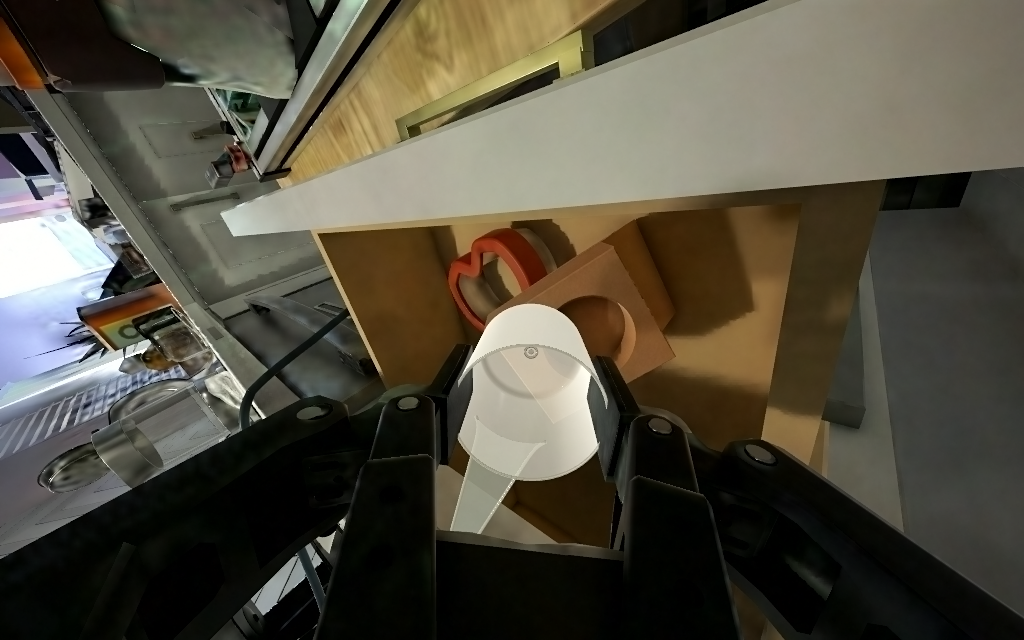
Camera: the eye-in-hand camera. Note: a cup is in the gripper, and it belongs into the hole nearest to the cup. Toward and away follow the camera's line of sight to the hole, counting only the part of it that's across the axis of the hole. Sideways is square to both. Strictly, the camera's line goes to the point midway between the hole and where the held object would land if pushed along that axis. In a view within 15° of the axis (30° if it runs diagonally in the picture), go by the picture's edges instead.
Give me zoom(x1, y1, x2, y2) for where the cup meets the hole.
zoom(370, 150, 750, 530)
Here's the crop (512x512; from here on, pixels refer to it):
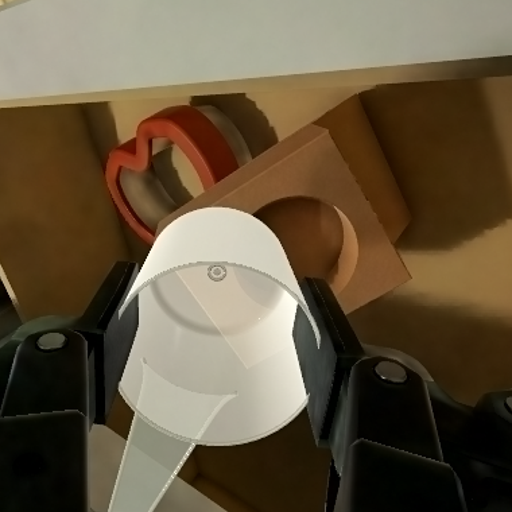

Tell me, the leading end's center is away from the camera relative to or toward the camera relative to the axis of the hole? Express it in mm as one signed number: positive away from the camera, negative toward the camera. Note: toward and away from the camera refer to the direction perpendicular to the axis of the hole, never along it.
-14.6

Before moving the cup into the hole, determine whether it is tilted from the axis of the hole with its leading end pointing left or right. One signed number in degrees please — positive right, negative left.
+3

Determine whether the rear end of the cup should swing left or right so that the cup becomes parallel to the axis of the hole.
right

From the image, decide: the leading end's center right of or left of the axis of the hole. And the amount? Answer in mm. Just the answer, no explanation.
left, 27.1 mm

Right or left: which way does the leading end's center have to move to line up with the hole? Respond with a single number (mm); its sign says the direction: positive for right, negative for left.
+27.1

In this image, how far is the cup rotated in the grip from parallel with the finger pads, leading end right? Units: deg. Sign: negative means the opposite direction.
0
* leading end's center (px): [217, 271]
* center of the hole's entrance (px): [294, 256]
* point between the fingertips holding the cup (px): [216, 298]
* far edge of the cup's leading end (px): [238, 328]
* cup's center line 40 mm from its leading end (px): [214, 339]
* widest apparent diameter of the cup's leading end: 135 px
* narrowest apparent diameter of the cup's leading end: 124 px
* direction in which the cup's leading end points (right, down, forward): [0.07, -0.31, 0.95]
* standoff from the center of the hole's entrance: 23.9 mm
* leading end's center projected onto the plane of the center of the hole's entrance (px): [214, 245]
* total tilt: 3°
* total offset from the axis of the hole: 30.8 mm
